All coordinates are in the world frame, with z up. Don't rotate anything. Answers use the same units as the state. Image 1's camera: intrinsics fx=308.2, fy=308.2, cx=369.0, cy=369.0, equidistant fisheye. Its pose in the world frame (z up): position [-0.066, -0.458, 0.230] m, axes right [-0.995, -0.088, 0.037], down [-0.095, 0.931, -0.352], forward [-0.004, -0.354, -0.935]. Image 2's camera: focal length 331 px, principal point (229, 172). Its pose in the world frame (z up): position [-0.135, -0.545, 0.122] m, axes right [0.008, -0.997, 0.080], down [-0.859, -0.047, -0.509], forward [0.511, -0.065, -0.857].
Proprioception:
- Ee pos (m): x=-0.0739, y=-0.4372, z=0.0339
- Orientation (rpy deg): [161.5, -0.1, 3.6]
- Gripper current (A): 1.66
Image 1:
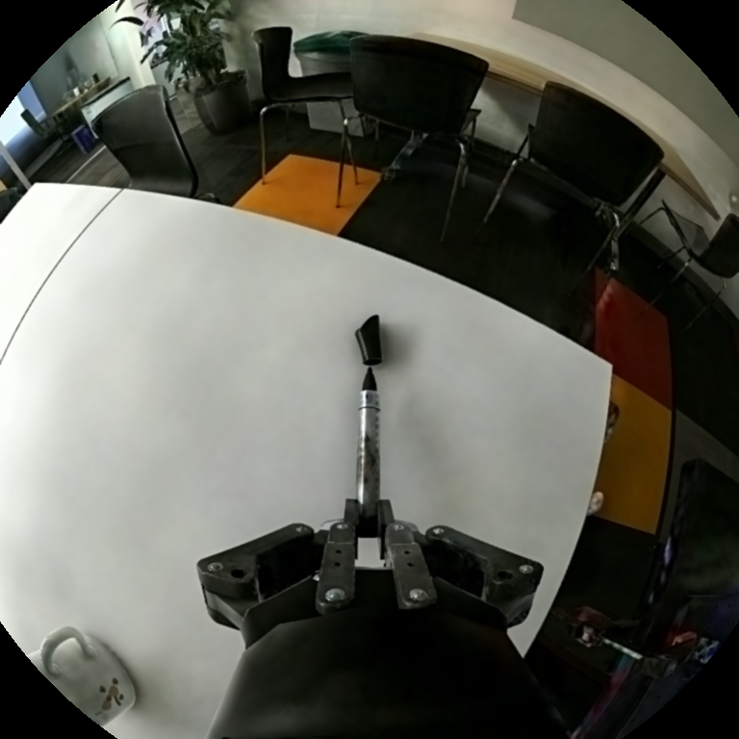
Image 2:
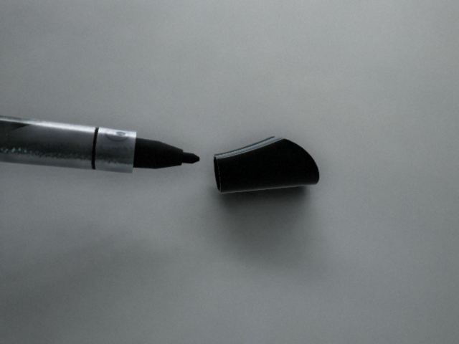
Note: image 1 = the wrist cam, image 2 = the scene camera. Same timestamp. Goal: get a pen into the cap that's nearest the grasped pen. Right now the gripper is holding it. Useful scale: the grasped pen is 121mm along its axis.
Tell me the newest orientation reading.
[161.5, -0.1, 3.6]

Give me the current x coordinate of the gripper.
-0.0739 m
